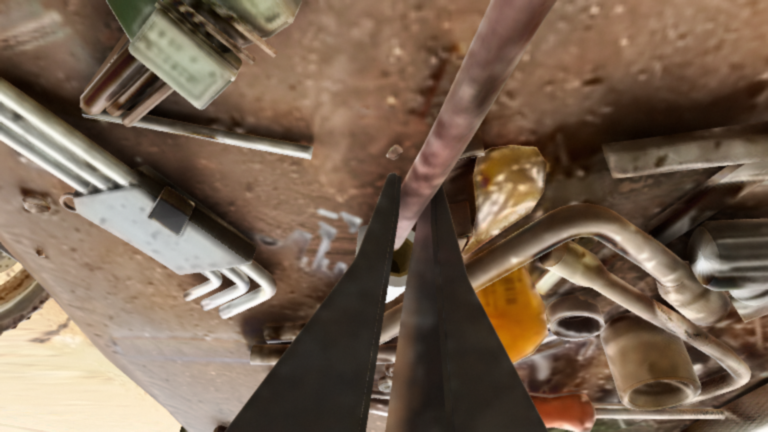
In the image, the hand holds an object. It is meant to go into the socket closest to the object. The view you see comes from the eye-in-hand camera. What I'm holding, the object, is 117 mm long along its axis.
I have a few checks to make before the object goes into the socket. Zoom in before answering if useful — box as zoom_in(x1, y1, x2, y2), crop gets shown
zoom_in(280, 170, 440, 330)
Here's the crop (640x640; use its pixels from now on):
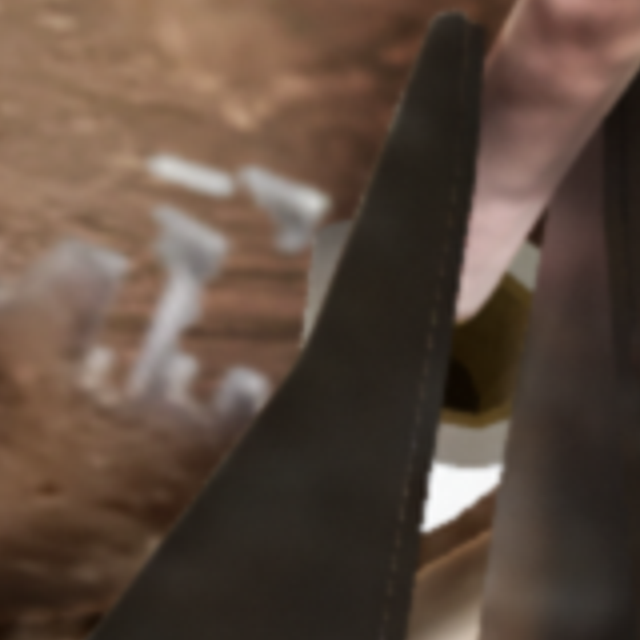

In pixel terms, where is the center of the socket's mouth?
(467, 344)

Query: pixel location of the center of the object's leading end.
(438, 272)

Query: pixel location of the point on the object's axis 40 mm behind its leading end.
(568, 41)

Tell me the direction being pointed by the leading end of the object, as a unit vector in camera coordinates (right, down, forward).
[-0.16, 0.35, 0.92]

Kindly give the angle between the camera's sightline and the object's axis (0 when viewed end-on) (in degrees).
20.9°

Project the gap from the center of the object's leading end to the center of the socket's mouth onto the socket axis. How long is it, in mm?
37 mm

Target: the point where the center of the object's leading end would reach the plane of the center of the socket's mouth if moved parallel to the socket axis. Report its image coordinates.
(371, 375)

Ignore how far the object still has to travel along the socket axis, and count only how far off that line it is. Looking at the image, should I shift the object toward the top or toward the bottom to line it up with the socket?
Shift it toward the top of the image.

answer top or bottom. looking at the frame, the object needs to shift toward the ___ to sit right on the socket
top

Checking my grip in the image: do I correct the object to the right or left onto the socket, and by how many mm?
Right, 9 mm

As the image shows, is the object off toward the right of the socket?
No

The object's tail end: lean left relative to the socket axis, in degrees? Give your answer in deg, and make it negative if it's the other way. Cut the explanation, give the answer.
-0.8

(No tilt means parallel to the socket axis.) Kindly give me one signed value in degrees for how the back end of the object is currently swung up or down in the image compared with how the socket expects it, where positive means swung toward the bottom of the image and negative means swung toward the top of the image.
-4.1°

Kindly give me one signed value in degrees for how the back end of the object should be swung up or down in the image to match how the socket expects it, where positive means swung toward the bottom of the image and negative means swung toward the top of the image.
+4.1°
